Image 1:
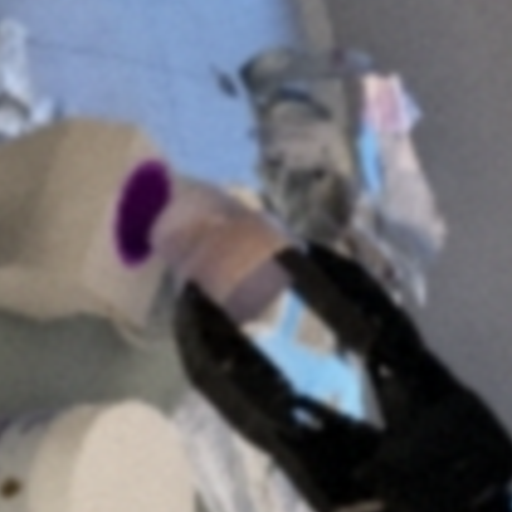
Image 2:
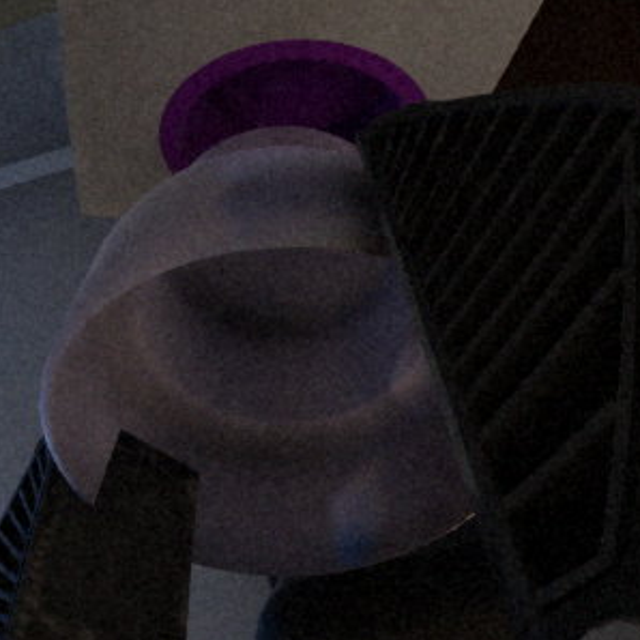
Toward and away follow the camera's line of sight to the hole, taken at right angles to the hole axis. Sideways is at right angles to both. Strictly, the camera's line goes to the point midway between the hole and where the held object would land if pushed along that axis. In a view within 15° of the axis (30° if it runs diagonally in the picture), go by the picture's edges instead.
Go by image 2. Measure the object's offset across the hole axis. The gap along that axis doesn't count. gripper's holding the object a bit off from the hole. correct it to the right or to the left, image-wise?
to the right

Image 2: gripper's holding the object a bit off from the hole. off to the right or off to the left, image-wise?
to the left

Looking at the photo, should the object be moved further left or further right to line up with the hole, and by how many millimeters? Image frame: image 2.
Further right, 3.3 mm

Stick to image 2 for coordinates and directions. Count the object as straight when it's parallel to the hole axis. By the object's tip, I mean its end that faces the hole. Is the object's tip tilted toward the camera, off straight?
No.

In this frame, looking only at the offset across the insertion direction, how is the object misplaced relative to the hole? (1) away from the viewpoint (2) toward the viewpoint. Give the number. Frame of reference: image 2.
1

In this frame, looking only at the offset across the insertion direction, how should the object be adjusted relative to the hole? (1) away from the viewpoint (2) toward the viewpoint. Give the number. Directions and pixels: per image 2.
2
